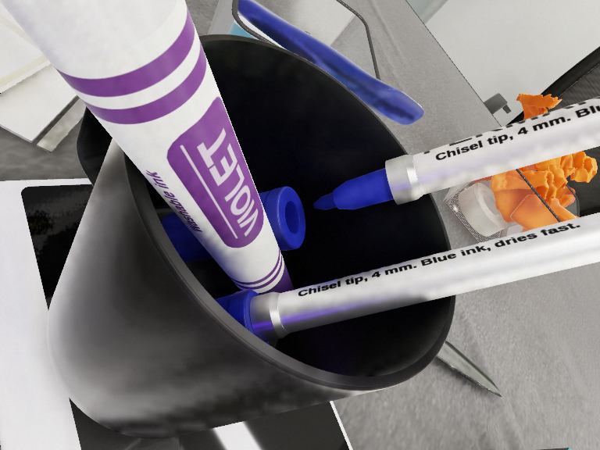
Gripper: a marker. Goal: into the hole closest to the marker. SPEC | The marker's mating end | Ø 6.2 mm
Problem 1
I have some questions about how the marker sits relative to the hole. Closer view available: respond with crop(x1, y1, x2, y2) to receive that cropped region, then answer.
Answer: crop(250, 140, 420, 310)
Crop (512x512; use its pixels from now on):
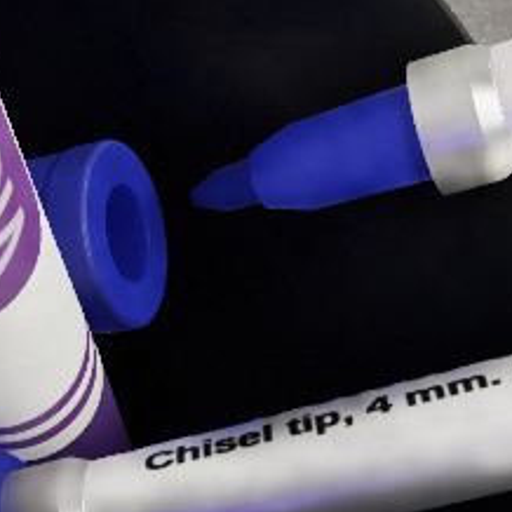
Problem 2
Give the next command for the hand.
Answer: Tilt the marker's rear end 6° toward the bottom of the picture, pivoting on its leading end. Move the marker 2 mm toward the bottom of the picture and 2 mm to the far side. Then slide it straight in.
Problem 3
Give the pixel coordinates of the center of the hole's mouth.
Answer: x=128, y=233
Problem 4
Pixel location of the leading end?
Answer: x=192, y=199
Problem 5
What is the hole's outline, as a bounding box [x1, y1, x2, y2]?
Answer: [106, 187, 149, 280]
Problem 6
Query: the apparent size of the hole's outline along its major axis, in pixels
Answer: 94 px
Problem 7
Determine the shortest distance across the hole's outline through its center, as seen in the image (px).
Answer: 40 px
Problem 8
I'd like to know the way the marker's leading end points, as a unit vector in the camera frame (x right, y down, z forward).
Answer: [-0.89, 0.24, 0.39]
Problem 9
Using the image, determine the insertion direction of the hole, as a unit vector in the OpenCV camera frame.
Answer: [-0.90, 0.15, 0.40]
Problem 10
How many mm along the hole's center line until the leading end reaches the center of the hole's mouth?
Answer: 8 mm
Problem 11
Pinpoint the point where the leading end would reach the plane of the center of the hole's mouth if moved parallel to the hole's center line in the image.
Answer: x=117, y=212
